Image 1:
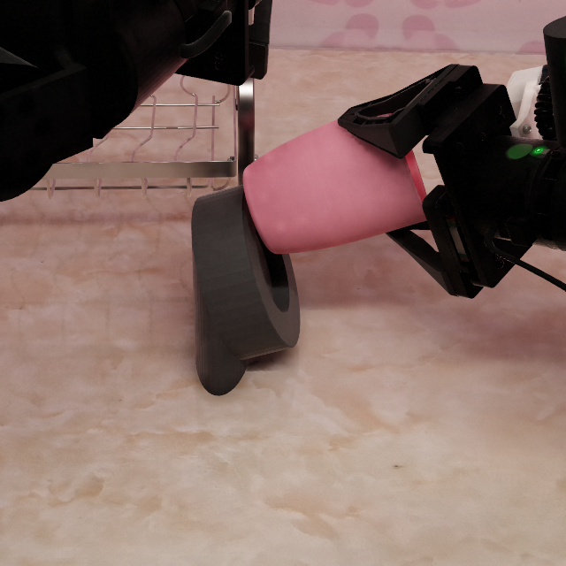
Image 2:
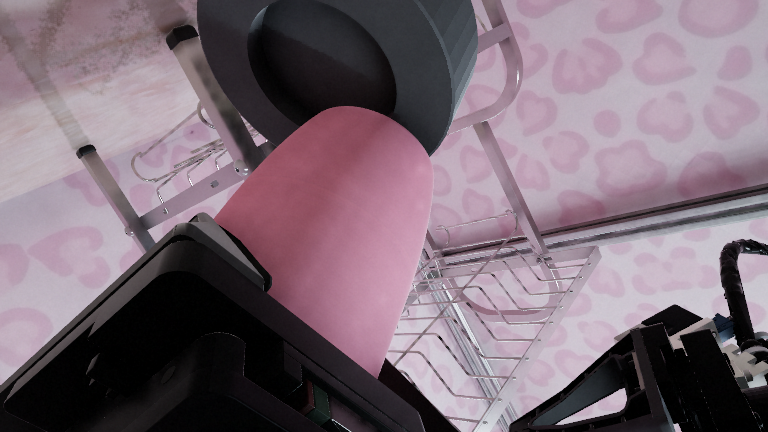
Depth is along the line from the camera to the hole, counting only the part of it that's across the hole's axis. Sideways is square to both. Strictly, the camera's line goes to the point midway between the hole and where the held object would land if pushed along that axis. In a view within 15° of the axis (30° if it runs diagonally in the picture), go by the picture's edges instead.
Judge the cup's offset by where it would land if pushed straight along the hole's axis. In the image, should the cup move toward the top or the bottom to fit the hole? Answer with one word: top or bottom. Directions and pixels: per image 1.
bottom
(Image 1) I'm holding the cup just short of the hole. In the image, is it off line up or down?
up
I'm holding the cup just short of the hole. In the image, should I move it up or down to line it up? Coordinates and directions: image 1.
down
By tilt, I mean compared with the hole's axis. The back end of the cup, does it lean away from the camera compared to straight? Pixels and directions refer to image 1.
Yes
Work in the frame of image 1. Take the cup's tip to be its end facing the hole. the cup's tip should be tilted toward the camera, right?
no
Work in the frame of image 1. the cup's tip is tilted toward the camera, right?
yes
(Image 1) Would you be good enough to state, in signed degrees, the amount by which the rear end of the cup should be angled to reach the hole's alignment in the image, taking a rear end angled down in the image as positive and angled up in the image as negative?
+3.9°
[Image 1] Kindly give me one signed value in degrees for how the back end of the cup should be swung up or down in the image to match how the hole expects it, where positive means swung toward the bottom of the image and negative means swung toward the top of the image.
+3.9°
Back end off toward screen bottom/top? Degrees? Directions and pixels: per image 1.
Toward screen top, 3.9°
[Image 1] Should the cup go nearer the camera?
No
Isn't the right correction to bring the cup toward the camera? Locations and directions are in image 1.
No
